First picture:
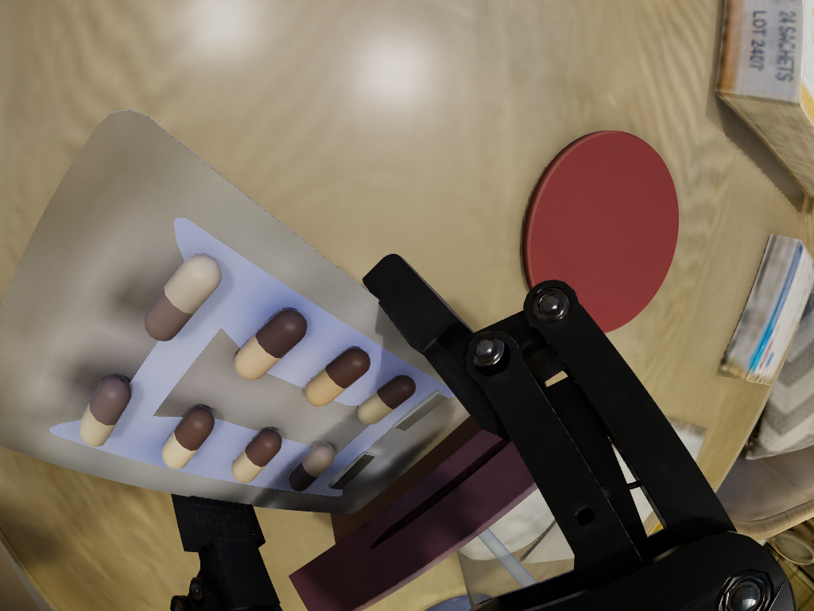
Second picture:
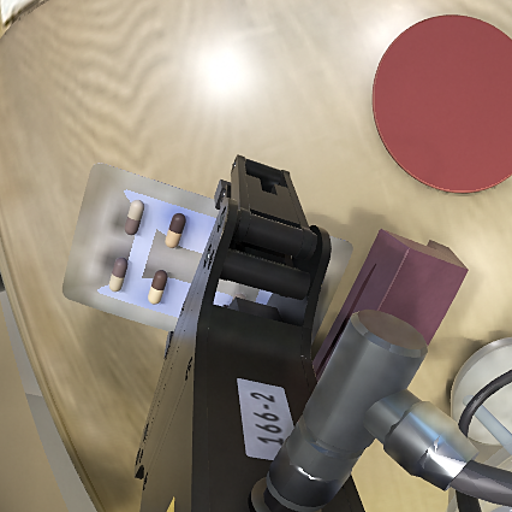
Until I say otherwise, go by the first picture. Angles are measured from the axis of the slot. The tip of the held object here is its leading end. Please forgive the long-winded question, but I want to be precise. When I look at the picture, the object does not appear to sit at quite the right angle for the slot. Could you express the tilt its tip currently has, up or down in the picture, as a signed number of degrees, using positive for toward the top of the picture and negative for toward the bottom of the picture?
-3°

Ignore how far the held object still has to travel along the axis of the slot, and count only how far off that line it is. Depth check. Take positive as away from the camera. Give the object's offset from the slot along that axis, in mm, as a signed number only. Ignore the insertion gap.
+6

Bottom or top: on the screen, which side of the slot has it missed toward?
top

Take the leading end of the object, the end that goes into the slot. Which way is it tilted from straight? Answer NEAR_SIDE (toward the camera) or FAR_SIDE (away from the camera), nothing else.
NEAR_SIDE
